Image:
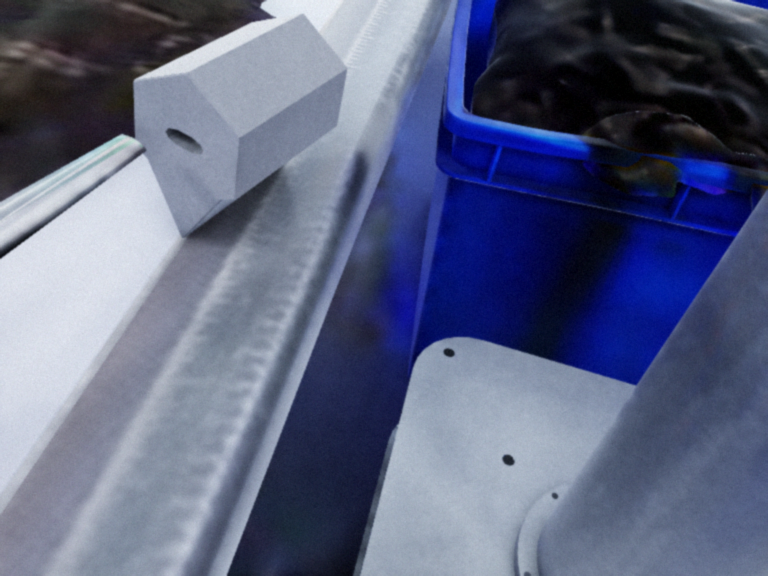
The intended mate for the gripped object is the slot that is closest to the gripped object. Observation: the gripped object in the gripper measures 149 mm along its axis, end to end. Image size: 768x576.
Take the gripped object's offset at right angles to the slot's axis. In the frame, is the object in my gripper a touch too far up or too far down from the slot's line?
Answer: up

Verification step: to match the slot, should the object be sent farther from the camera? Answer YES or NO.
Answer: NO

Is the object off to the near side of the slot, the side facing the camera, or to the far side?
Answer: far

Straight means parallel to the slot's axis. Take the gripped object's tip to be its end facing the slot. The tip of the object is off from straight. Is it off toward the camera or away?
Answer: toward

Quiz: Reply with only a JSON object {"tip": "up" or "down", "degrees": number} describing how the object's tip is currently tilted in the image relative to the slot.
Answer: {"tip": "up", "degrees": 3}

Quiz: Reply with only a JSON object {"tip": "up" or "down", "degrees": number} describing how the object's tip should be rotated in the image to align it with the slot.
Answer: {"tip": "down", "degrees": 3}

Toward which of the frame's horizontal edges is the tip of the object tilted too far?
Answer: Toward the top edge
